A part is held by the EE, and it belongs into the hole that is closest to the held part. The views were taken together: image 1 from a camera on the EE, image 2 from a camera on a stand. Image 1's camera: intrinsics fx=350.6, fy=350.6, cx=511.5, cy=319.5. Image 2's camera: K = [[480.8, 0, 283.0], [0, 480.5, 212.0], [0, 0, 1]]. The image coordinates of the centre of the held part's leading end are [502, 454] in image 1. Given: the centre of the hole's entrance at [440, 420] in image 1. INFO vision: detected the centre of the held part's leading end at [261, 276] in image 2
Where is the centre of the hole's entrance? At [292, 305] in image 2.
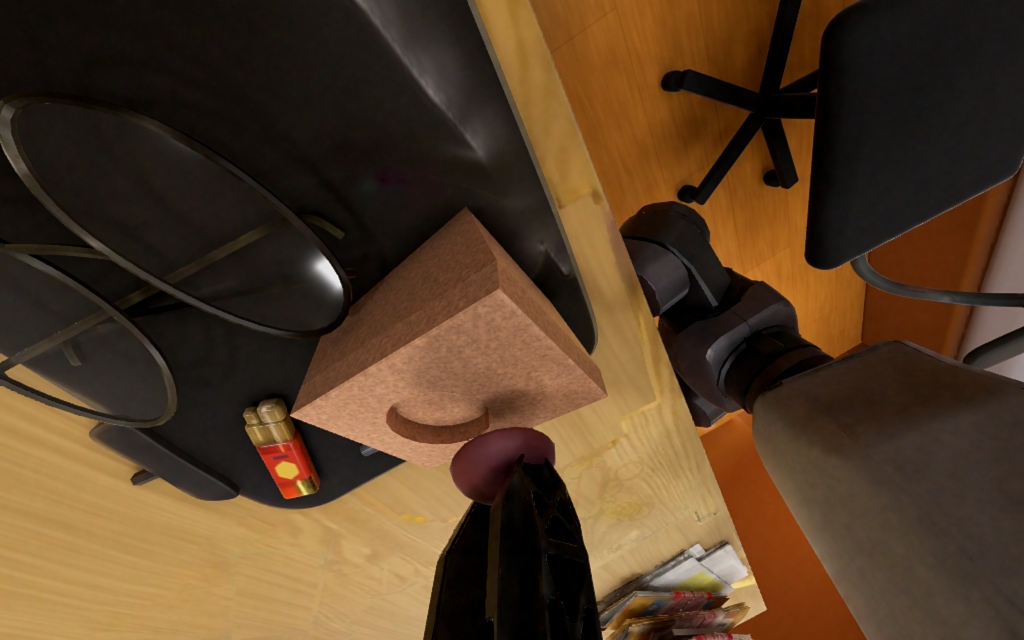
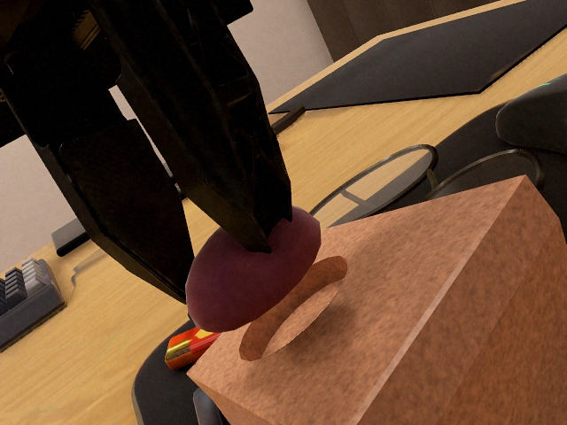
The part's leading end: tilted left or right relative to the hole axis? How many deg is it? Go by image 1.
Left, 7°
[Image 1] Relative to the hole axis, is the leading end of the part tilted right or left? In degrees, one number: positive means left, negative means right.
7
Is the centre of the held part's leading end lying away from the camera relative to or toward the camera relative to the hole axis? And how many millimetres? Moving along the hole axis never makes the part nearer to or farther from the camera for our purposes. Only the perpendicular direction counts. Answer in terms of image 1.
Toward, 9.6 mm
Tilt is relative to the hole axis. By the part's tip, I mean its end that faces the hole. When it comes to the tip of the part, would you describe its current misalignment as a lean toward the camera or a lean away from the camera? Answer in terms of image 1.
Away
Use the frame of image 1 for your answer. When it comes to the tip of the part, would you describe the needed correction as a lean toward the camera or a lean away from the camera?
Toward
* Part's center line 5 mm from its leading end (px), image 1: [504, 467]
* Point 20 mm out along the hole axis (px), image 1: [436, 467]
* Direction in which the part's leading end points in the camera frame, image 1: [-0.20, -0.65, 0.73]
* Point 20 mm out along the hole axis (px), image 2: [249, 259]
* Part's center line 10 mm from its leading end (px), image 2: [237, 247]
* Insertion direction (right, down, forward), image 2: [0.65, 0.74, 0.17]
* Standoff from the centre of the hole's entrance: 20.0 mm
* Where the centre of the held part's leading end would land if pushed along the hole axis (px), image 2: [312, 331]
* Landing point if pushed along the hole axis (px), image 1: [499, 407]
